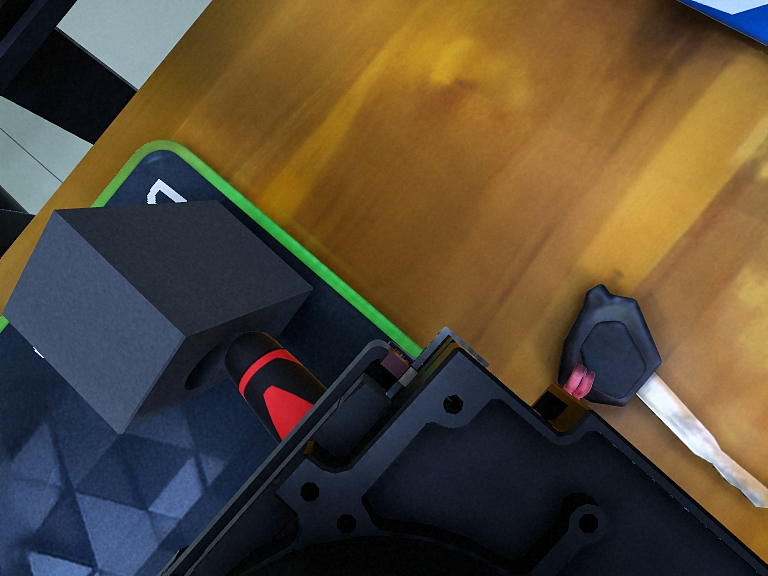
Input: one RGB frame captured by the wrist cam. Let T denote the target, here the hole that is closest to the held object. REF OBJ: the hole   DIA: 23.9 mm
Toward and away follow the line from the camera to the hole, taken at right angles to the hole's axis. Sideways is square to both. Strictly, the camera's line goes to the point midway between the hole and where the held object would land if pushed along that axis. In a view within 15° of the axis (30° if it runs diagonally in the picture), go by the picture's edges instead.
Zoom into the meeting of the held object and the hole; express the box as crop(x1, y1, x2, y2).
crop(150, 240, 350, 440)
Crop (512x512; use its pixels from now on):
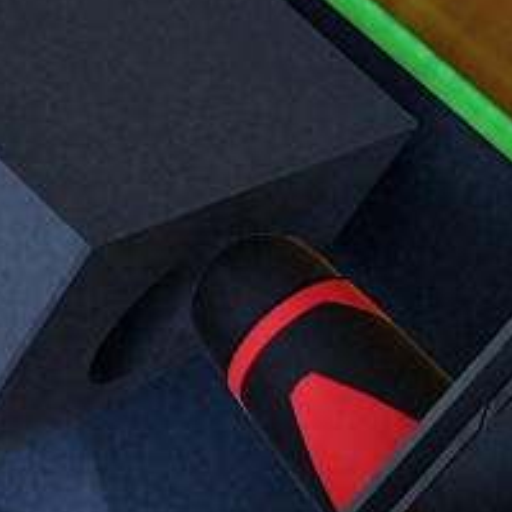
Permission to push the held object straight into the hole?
Not yet. Swing the held object's back end 5 deg toward the top of the picture and 13 deg to the far side, pivoting on its leading end. Shift the held object 9 mm toward the bottom of the picture and 6 mm to the far side. Then slide it straight in.
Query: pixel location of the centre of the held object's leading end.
(229, 264)
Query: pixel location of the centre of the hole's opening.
(166, 310)
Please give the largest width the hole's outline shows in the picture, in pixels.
205
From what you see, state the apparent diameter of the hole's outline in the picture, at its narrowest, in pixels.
54
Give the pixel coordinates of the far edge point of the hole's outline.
(186, 326)
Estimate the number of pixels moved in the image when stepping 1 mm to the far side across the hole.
2.3
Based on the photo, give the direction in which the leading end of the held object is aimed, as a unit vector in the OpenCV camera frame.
[-0.67, -0.63, 0.39]
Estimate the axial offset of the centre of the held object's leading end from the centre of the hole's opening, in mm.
3
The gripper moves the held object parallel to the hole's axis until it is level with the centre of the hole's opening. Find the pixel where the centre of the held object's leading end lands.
(210, 246)
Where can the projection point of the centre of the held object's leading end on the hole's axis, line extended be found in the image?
(184, 327)
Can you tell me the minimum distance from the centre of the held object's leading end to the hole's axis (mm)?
11
